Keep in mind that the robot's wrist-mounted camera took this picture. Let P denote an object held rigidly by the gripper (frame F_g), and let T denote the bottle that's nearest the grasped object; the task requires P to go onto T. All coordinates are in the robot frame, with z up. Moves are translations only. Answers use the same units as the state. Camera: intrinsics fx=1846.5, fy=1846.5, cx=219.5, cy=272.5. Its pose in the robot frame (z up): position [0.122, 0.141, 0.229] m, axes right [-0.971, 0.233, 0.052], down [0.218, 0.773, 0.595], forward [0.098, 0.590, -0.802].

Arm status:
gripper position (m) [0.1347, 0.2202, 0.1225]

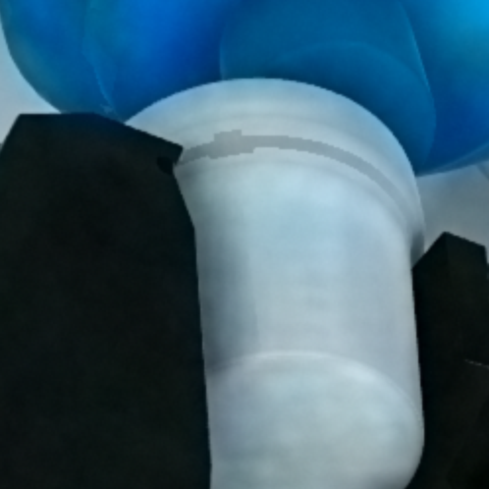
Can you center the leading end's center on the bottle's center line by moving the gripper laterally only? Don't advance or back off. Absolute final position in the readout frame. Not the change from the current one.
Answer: [0.1273, 0.2187, 0.1225]
